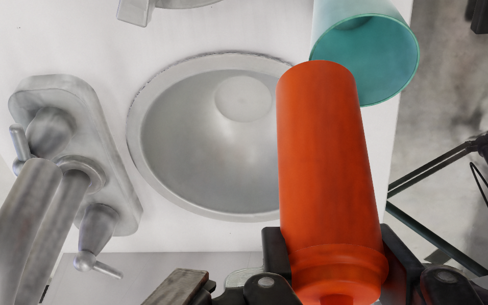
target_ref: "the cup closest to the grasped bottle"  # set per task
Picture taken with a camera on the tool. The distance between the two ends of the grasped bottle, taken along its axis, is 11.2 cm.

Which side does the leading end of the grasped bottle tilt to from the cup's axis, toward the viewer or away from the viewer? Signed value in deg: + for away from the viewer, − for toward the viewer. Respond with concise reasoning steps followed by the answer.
If it were straight, the grasped bottle would be seen about 35° from end-on
It's seen about 45° from end-on
Its back end leans 45 - 35 = 10° away from the viewer, so its leading end points toward the viewer
Answer: -10
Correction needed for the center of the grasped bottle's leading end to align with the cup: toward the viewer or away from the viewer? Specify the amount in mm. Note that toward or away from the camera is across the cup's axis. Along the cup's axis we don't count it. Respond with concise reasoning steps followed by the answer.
Leading end at (315, 88), cup at (362, 64)
Gap along the axis ≈ 11.8 mm
Pushed straight in, it lands at (313, 73)
Its miss has a component of 0.0 px away from the viewer
Scale that way ≈ 1.85 px/mm
Offset = 0.0 / 1.85 = 0.0 mm
Answer: 0.0 mm
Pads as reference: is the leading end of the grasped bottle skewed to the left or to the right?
Right
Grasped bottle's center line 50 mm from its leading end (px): (324, 183)
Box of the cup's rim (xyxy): [310, 16, 417, 105]
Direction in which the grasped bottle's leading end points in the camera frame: [0.04, -0.78, 0.62]
